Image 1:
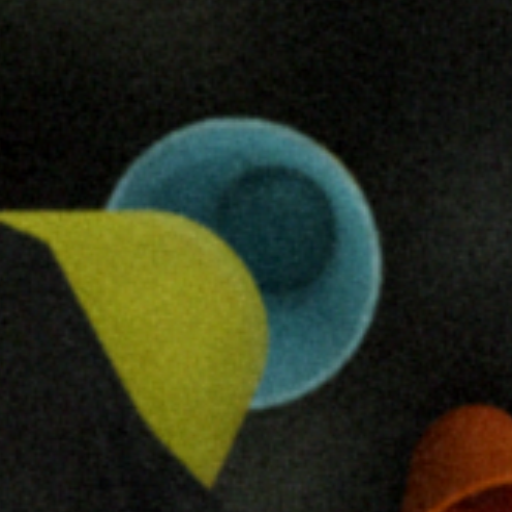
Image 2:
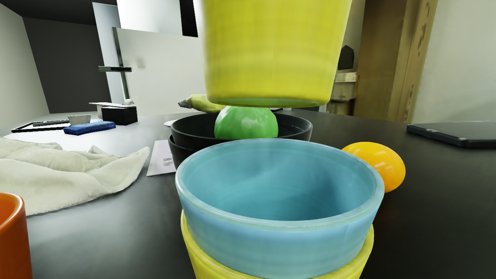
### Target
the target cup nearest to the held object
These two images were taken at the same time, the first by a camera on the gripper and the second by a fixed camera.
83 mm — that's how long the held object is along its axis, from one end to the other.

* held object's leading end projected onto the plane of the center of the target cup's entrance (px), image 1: (186, 302)
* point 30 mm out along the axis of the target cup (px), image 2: (274, 89)
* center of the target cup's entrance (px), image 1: (231, 270)
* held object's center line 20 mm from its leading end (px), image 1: (112, 356)
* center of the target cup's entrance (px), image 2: (272, 162)
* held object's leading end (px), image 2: (266, 104)
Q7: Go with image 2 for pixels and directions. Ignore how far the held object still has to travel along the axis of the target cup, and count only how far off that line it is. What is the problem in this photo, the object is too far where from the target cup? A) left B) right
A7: A
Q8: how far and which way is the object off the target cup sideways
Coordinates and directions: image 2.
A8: 3.4 mm left
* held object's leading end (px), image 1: (158, 326)
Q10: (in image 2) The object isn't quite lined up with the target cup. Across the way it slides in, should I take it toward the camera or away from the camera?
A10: toward
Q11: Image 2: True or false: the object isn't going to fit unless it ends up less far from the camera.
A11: True
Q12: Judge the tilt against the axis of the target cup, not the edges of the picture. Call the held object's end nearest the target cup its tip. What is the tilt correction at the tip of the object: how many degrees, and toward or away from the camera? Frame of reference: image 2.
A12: 9° away from the camera
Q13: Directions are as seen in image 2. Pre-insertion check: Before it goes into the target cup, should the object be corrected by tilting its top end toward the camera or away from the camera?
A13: Its top end should be tilted 9° toward the camera.
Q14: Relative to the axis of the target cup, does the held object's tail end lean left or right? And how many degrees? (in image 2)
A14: right, 1°
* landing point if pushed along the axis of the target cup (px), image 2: (265, 150)
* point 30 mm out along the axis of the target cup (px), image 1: (201, 297)
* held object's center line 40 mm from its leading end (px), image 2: (269, 14)
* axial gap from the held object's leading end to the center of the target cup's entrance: 22.8 mm
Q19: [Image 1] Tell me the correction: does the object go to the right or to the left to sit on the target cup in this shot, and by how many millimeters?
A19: To the right, 12.0 millimeters
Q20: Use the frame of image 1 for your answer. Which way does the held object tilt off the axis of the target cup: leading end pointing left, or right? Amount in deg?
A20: right, 9°
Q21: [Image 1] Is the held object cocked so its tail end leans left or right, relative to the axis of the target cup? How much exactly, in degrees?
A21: left, 9°
